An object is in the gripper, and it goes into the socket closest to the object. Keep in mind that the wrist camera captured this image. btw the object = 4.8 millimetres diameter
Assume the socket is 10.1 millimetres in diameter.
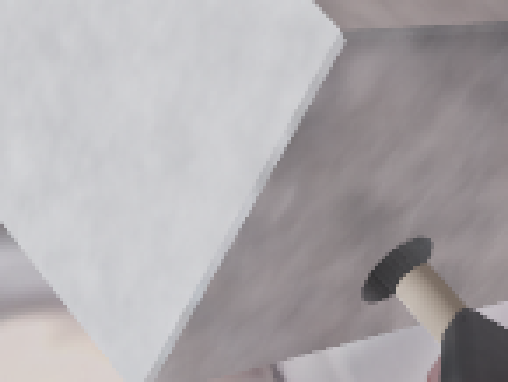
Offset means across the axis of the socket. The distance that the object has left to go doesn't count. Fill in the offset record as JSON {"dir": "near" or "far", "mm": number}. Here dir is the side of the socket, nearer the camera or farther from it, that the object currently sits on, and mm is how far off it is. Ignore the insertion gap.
{"dir": "near", "mm": 8.9}
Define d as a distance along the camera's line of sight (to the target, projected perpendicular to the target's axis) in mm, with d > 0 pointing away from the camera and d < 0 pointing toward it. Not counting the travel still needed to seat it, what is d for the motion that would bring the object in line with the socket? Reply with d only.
8.9
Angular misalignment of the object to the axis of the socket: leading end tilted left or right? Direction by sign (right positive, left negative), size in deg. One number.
0
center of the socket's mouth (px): (397, 270)
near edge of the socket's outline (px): (384, 256)
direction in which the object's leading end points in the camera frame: [-0.62, -0.66, 0.41]
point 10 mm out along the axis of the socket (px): (453, 332)
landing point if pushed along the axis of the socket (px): (379, 242)
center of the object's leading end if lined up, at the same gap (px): (430, 307)
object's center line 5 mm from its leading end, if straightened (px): (442, 313)
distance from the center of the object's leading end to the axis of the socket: 8.9 mm
